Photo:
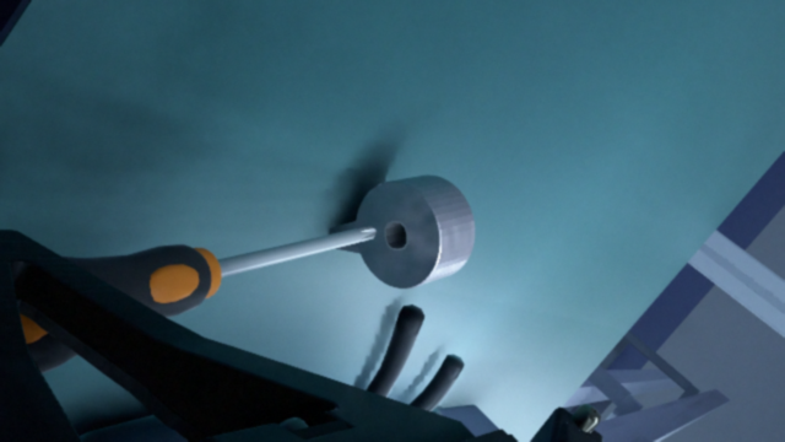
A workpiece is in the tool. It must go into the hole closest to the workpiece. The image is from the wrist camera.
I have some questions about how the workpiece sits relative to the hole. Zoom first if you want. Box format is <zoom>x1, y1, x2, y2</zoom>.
<zoom>280, 190, 410, 320</zoom>
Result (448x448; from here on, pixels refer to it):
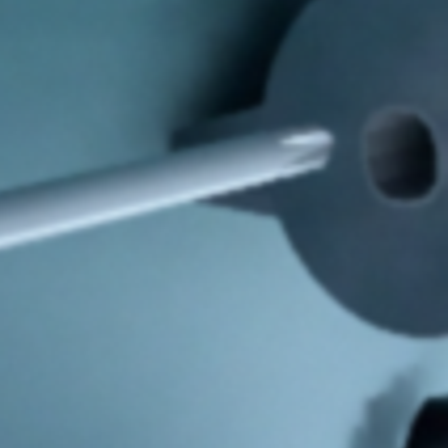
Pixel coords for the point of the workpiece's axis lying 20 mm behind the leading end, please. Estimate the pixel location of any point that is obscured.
(210, 169)
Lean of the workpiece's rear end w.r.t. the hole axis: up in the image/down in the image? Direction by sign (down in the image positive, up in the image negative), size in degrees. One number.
0
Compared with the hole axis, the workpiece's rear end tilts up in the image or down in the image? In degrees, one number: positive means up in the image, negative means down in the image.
0
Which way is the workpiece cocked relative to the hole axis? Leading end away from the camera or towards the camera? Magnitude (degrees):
11 degrees away
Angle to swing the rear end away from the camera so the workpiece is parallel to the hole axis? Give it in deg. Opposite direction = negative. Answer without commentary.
11
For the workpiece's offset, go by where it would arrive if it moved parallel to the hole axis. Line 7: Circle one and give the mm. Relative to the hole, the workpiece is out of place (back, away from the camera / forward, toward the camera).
Back, away from the camera, 6 mm
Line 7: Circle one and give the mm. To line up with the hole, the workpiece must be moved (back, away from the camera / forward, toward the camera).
Forward, toward the camera, 6 mm
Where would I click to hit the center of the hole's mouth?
(401, 156)
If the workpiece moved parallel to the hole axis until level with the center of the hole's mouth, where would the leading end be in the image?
(340, 138)
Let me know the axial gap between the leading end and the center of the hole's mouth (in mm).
2
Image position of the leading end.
(327, 141)
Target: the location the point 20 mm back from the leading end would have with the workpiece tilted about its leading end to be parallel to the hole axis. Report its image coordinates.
(174, 179)
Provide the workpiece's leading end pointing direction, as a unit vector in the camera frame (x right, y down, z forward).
[0.47, -0.10, 0.88]
